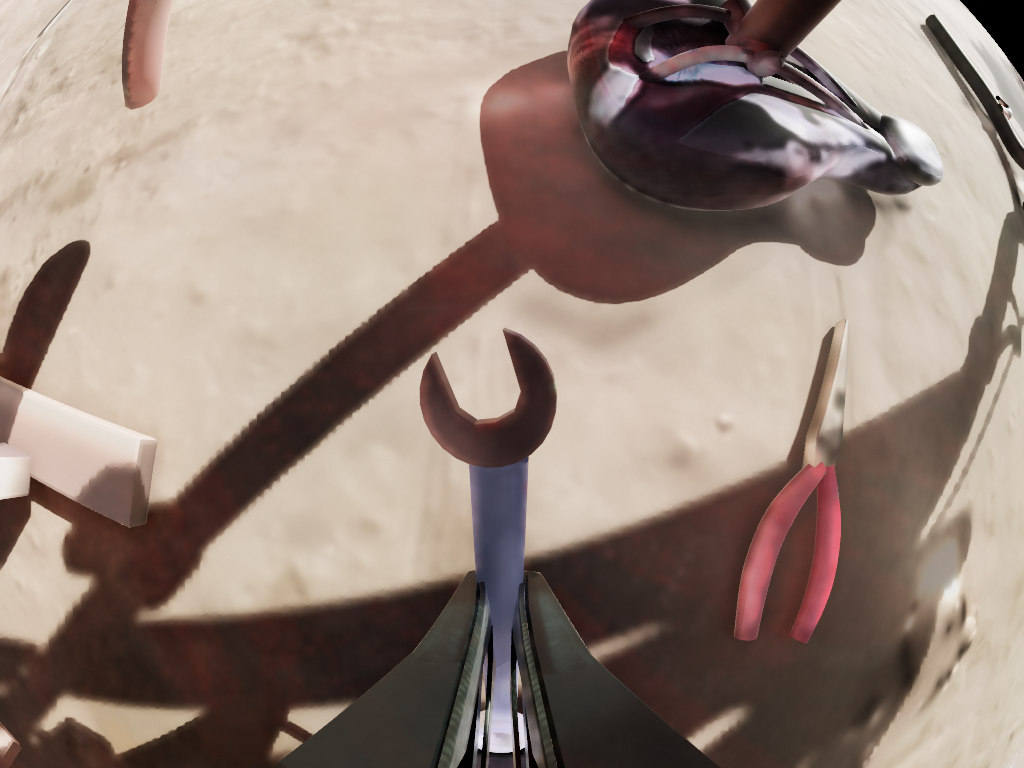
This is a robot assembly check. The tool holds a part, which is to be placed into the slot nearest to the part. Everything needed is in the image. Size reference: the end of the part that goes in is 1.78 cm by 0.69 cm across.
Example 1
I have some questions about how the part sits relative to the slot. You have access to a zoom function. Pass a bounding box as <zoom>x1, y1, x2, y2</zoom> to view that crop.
<zoom>420, 598, 590, 768</zoom>
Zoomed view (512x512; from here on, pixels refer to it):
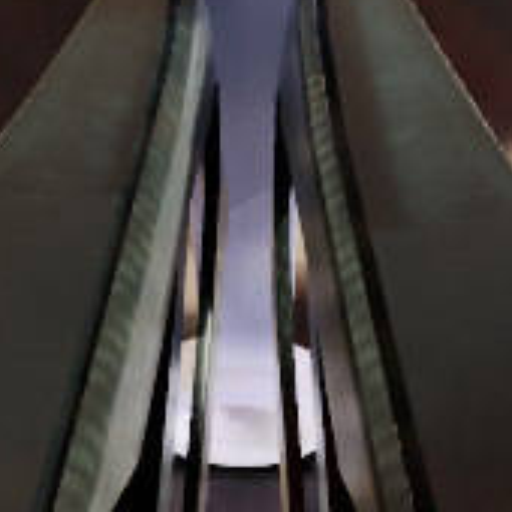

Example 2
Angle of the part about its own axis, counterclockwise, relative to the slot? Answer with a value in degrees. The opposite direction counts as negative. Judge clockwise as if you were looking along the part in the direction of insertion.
-3

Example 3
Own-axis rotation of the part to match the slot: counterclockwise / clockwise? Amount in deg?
3° counterclockwise

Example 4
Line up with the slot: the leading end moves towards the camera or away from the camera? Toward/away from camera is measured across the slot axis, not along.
away

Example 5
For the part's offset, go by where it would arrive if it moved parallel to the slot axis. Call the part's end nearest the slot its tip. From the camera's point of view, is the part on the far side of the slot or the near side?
The near side

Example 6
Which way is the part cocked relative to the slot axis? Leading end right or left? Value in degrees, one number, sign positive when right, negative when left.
7

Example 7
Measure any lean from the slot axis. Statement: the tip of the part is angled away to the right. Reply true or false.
true

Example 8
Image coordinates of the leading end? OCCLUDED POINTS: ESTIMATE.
(242, 440)

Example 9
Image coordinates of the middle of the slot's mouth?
(238, 437)

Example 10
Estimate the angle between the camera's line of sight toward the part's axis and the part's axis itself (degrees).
26

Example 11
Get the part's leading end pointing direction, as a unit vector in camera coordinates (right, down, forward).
[0.00, 0.94, 0.34]

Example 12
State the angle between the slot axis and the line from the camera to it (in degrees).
26

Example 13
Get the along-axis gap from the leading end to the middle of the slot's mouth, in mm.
3.4

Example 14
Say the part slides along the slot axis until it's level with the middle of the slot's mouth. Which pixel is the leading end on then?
(238, 453)
